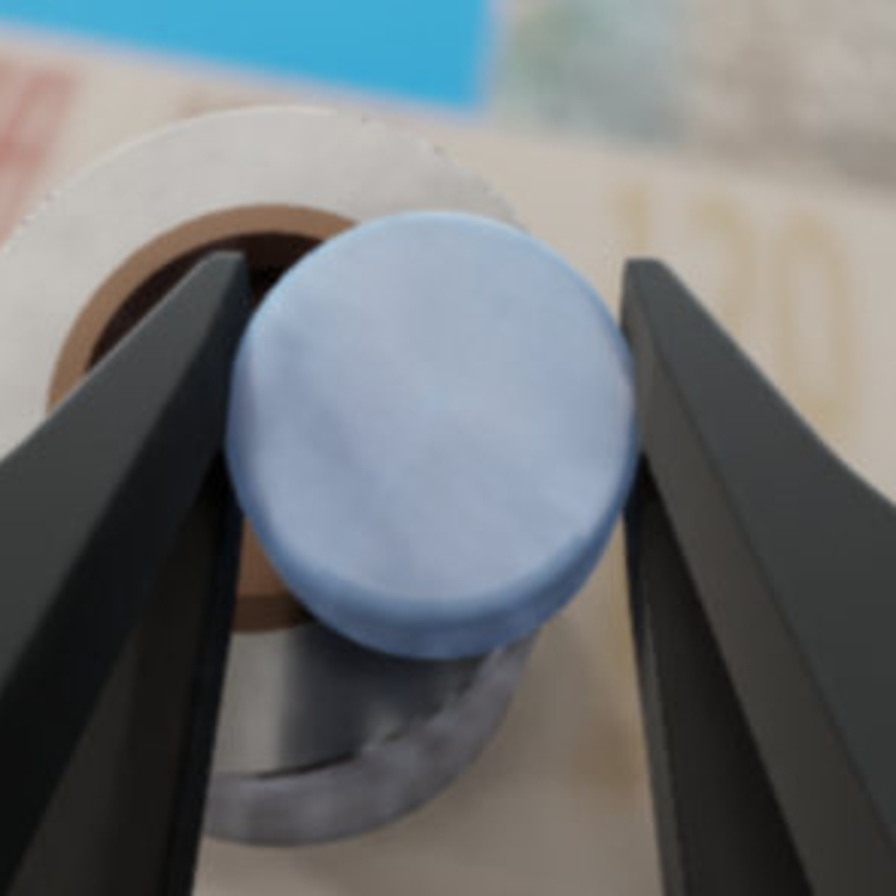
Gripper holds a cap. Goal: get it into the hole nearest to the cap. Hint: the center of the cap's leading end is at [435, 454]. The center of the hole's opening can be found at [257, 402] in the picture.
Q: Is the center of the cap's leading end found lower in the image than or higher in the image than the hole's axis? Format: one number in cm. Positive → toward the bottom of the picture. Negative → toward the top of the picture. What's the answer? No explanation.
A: +0.57

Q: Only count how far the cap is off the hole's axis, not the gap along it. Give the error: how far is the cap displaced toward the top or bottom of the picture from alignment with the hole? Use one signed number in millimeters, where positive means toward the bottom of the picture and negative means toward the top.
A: +5.7 mm

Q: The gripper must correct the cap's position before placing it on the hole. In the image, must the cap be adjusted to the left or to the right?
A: To the left

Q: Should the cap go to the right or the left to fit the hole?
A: It should go to the left.

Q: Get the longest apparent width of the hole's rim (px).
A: 376

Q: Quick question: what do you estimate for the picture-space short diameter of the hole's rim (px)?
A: 348

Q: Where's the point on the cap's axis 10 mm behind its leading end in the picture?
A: [433, 421]

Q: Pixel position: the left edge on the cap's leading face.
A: [247, 454]

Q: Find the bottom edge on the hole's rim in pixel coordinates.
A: [244, 597]

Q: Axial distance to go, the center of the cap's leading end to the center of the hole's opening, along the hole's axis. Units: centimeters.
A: 0.53 cm

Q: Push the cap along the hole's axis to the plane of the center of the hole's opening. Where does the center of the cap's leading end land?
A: [437, 468]
